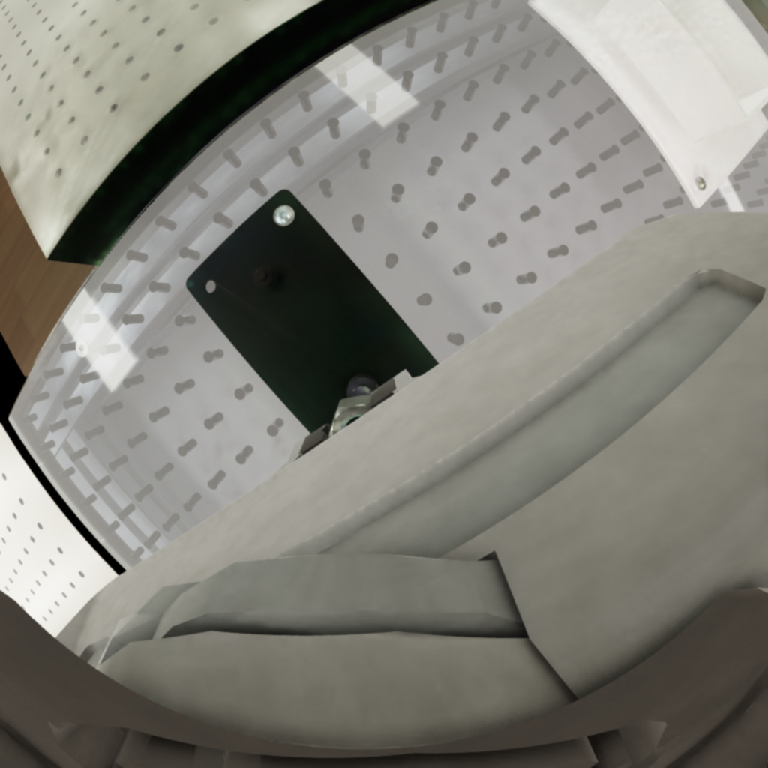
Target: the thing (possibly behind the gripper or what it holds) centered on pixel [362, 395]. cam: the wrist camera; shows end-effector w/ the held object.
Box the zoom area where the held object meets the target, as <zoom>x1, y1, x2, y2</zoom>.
<zoom>300, 360, 410, 470</zoom>
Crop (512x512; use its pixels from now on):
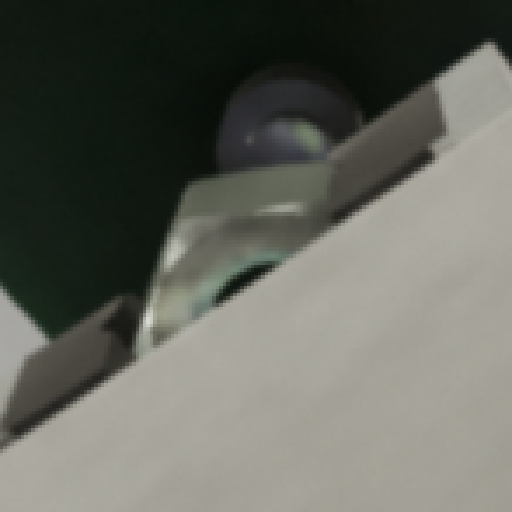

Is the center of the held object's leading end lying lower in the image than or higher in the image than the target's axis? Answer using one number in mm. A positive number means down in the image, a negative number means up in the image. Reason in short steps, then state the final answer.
Leading end at (281, 283), target at (289, 162)
Gap along the axis ≈ 33.3 mm
Pushed straight on, it lands at (290, 186)
Its miss has a component of 23.9 px down in the image
Scale that way ≈ 10.35 px/mm
Offset = 23.9 / 10.35 = 2.3 mm
Answer: 2.3

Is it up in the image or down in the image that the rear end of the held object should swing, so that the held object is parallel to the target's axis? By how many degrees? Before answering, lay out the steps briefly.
Leading end at (281, 283)
10 mm back along its center line: (279, 333)
If it were straight, that would be at (277, 322)
The difference has a component of 11.6 px down in the image
At about 13.42 px/mm, that's 11.6 / 13.42 = 0.9 mm
Its rear end leans asin(0.9 / 10) = 5° that way, so its leading end points up in the image
Answer: 5° up
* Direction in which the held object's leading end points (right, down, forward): [-0.04, -0.27, 0.96]
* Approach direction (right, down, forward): [-0.03, -0.18, 0.98]
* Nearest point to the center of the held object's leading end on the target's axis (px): (280, 254)
